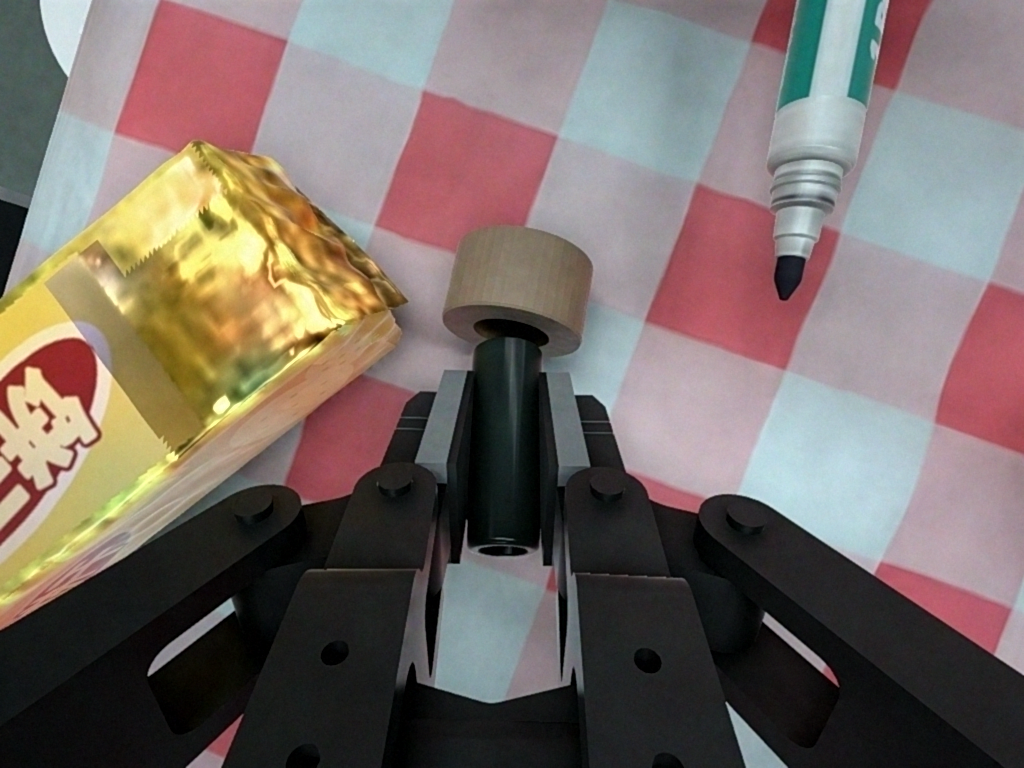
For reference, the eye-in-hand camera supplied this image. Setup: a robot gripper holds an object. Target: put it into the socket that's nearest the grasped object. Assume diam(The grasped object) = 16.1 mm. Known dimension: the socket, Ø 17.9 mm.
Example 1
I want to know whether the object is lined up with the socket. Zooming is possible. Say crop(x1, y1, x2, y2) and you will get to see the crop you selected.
crop(260, 260, 660, 660)
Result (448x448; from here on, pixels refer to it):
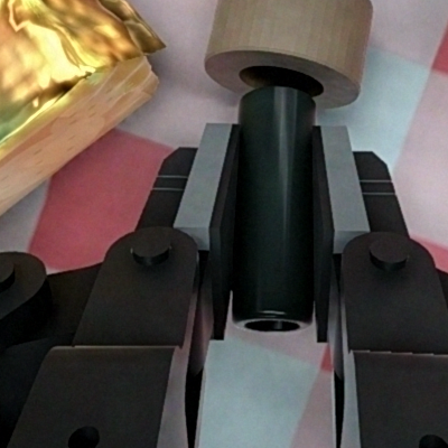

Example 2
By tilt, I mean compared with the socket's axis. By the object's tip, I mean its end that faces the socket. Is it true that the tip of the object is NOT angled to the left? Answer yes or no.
no

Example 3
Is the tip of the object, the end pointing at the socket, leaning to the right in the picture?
No

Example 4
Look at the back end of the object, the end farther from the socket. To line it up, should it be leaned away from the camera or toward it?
Away

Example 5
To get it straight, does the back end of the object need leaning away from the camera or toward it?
Away from the camera
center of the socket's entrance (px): (281, 83)
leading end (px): (277, 106)
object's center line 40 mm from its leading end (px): (272, 303)
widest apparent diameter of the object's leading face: 79 px
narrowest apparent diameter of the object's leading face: 41 px
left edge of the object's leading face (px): (237, 103)
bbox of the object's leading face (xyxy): [237, 84, 316, 126]
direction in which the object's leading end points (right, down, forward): [0.02, -0.88, 0.48]
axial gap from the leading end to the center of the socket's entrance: 5.1 mm
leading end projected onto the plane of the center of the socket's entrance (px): (281, 83)
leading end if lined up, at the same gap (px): (276, 106)
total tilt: 17.1 degrees
